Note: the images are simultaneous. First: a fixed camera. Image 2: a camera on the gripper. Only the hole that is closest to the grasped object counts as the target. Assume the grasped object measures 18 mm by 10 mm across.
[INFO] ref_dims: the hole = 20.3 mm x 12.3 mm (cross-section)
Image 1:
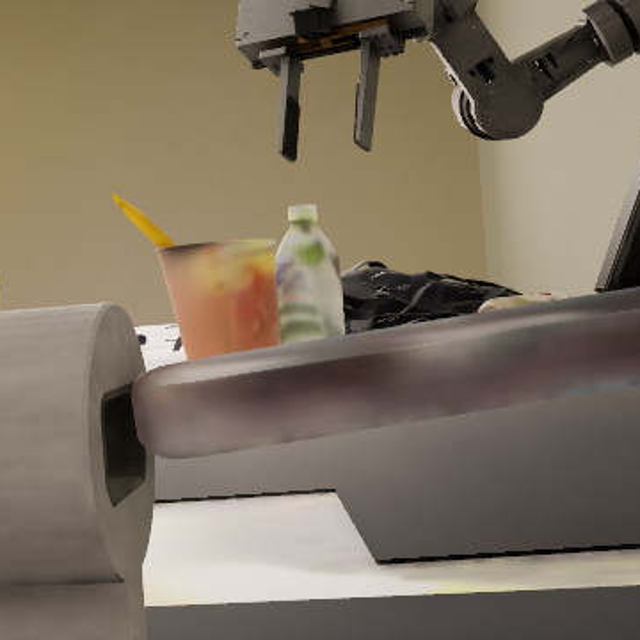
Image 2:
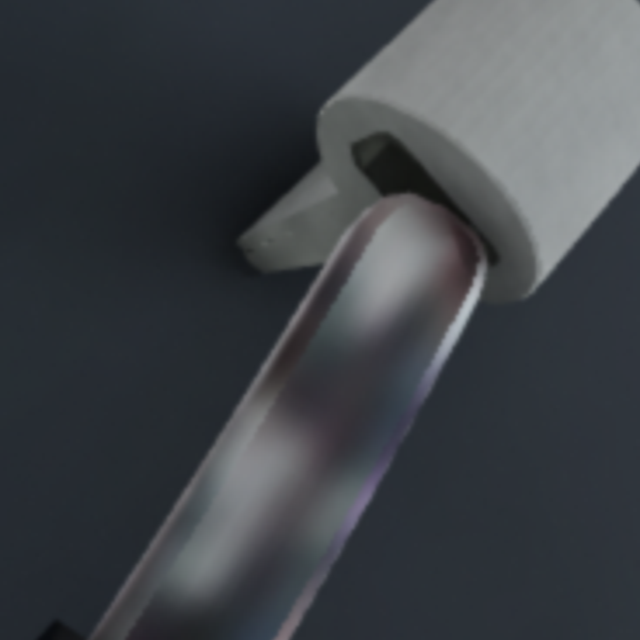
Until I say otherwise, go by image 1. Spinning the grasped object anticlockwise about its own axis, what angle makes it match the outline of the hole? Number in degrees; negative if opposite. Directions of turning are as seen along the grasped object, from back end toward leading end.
-9
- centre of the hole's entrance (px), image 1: (125, 440)
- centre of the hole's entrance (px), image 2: (422, 204)
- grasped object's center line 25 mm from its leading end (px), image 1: (317, 385)

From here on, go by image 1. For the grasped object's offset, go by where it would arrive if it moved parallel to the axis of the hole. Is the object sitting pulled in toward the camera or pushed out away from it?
Pushed out away from the camera, 1.6 mm.
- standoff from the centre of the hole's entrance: 1.0 mm

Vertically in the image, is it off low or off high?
High

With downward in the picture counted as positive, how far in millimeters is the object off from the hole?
-3.3 mm
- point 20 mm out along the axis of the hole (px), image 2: (323, 306)
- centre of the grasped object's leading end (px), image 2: (438, 217)

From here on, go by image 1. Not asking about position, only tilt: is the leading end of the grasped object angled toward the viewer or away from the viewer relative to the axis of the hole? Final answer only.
toward

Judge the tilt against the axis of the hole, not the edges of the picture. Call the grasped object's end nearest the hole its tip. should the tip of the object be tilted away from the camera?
yes
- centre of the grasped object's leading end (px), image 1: (134, 415)
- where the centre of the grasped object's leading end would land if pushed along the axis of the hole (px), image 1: (127, 415)
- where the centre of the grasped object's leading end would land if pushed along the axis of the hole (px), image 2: (443, 212)
